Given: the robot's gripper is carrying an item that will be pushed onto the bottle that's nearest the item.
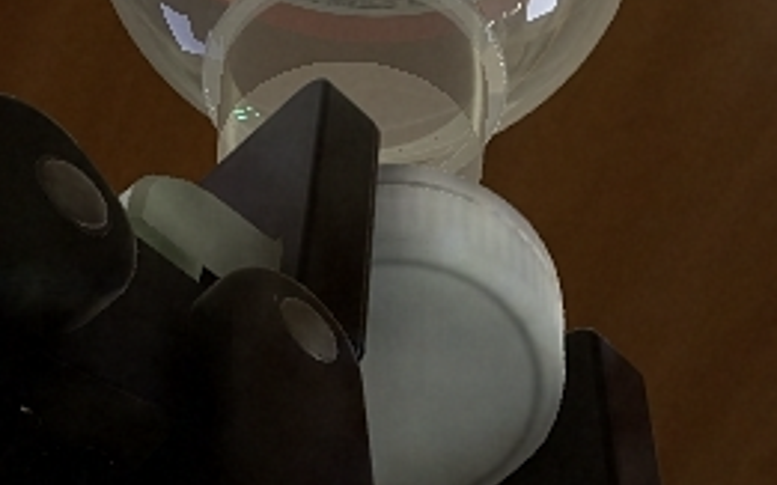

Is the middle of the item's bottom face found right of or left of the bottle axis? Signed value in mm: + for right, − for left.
+5

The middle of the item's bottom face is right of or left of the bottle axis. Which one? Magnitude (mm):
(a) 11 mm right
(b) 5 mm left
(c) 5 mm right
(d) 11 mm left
c

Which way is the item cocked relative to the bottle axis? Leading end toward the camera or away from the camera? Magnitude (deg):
Away, 14.7 deg

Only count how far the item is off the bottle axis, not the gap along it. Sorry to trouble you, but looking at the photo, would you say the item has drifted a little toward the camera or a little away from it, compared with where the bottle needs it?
away

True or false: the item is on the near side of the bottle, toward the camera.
False
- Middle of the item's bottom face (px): x=394, y=309
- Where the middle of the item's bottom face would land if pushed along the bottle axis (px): x=398, y=177
